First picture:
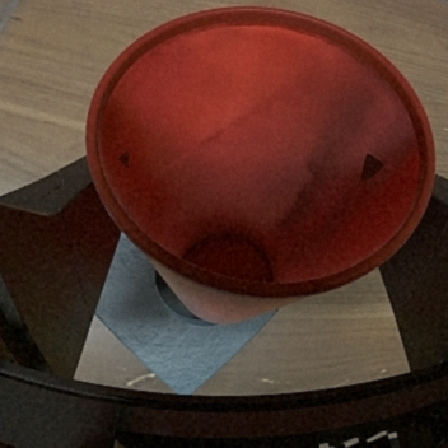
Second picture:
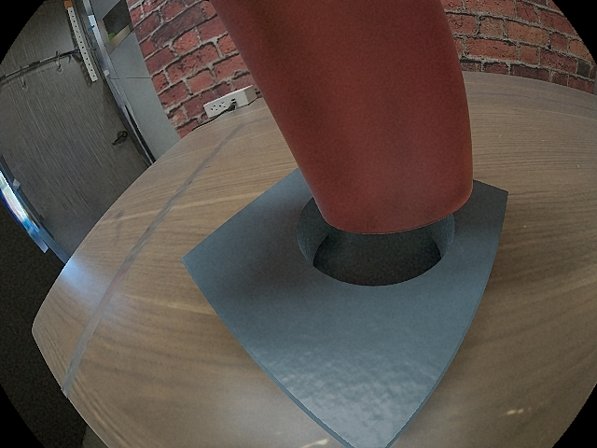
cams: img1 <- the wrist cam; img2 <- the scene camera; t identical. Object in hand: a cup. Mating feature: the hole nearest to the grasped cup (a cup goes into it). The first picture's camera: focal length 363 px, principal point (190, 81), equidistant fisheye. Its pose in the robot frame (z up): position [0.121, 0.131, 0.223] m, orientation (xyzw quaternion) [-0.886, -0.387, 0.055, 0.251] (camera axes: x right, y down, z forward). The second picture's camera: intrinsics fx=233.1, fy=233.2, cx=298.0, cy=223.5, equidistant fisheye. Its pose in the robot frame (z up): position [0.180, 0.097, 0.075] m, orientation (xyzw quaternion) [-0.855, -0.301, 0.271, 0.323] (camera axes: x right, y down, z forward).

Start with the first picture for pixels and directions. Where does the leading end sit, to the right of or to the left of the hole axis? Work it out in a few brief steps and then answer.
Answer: Leading end at (224, 278), hole at (207, 276)
Gap along the axis ≈ 9.5 mm
Pushed straight in, it lands at (221, 277)
Its miss has a component of 13.8 px to the right
Scale that way ≈ 1.82 px/mm
Offset = 13.8 / 1.82 = 7.6 mm
Final answer: Right
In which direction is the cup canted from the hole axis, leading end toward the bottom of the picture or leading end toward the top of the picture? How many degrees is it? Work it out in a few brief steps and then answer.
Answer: Leading end at (224, 278)
50 mm back along its center line: (233, 248)
If it were straight, that would be at (248, 280)
The difference has a component of 32.8 px toward the top of the picture
At about 2.43 px/mm, that's 32.8 / 2.43 = 13.5 mm
Its tail end leans asin(13.5 / 50) = 16° that way, so its leading end points toward the bottom of the picture
Final answer: Down, 16°
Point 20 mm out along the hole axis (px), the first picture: (213, 277)
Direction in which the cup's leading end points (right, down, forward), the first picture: [0.01, 0.71, 0.71]
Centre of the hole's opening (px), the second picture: (374, 215)
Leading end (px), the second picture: (395, 190)
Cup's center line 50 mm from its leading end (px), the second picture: (345, 38)
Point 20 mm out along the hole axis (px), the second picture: (369, 165)
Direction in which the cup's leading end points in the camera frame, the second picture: [0.36, 0.84, 0.40]
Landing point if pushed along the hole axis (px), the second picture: (395, 212)
